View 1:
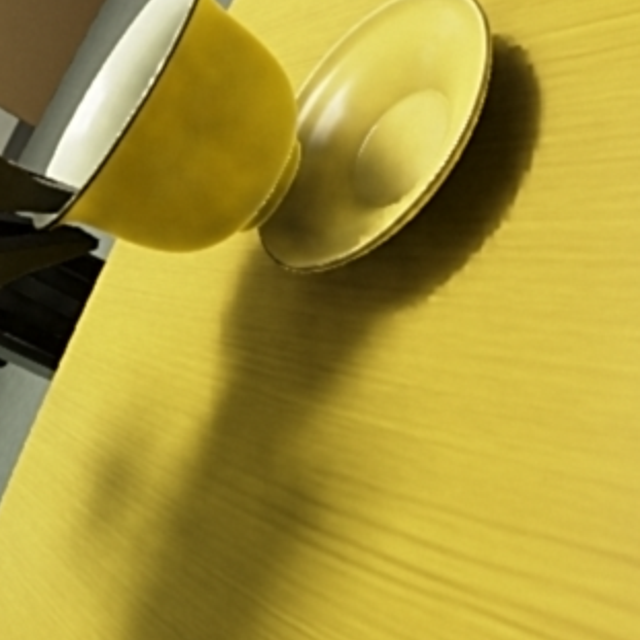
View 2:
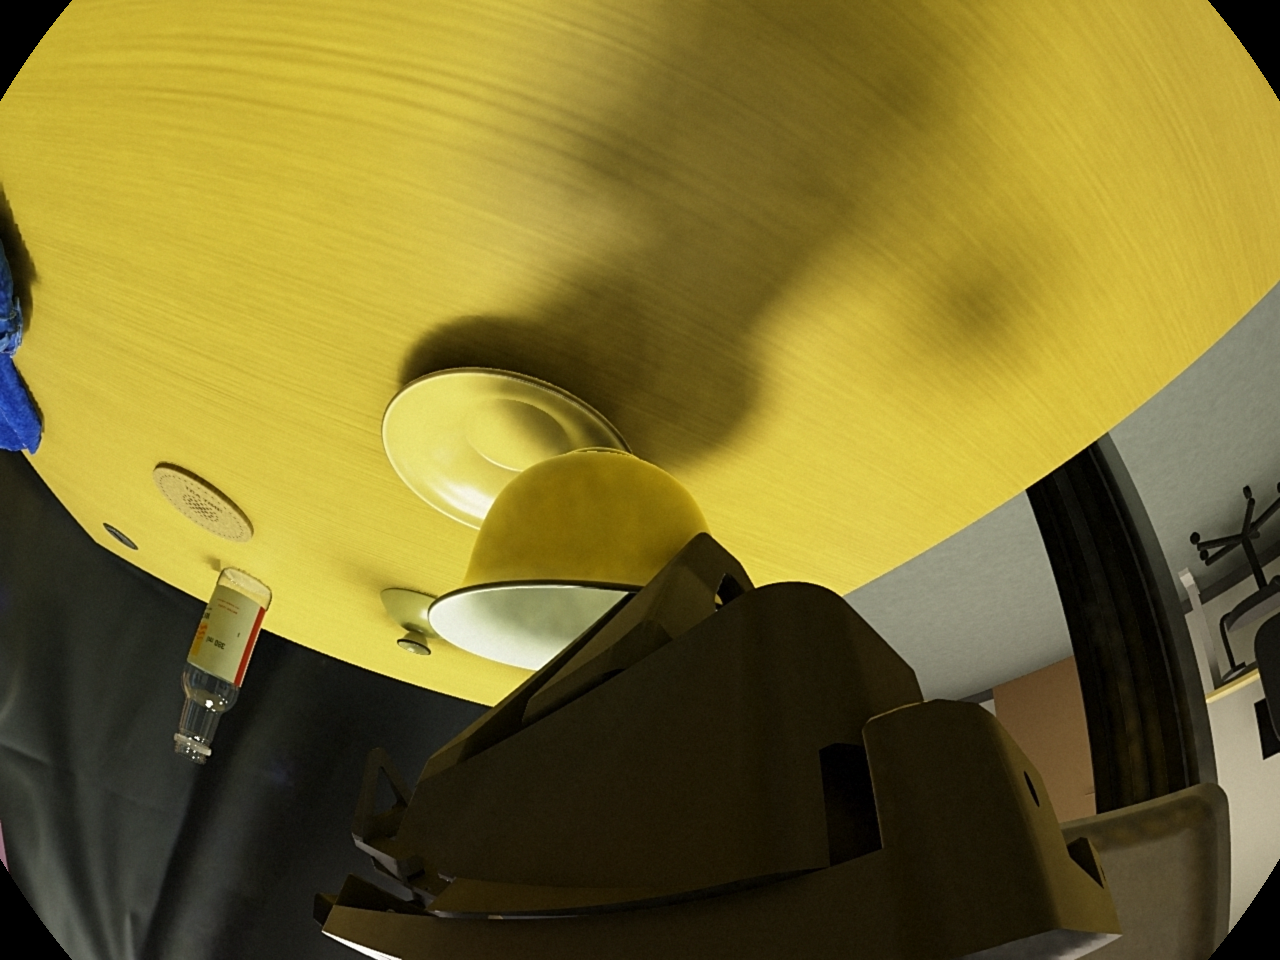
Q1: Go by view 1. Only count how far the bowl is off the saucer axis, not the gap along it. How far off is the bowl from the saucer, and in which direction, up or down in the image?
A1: 32 mm down
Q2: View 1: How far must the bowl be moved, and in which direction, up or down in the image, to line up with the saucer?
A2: 32 mm up
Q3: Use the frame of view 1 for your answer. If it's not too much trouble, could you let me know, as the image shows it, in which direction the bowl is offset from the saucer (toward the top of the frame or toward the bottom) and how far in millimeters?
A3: Toward the bottom of the frame, 32 mm
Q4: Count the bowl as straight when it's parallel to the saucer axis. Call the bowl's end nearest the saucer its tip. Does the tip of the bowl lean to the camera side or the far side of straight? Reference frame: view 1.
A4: It leans to the camera side, by 6°.
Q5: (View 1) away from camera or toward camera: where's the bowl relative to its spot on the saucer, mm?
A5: away from camera, 19 mm
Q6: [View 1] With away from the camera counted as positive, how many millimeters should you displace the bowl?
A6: -19 mm
